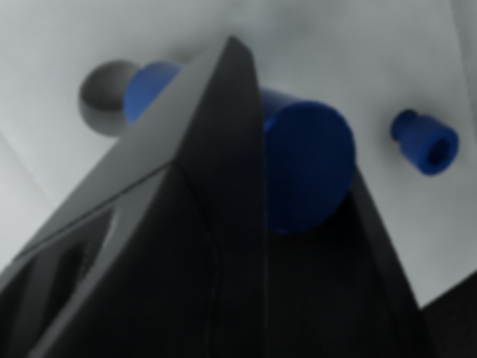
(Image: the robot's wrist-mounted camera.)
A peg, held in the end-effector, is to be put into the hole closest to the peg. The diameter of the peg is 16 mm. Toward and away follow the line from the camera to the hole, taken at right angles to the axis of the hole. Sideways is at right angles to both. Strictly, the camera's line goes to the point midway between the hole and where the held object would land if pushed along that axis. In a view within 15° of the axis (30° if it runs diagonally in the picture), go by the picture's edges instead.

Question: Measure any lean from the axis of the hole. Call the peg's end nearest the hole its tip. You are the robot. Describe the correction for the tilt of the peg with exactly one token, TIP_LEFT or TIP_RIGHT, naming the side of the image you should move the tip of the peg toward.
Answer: TIP_RIGHT

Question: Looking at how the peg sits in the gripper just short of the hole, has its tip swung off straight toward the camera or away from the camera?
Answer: Its tip has swung 8° away from the camera.

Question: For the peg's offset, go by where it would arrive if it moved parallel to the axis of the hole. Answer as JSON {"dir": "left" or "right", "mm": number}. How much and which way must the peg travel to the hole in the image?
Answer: {"dir": "left", "mm": 7.4}
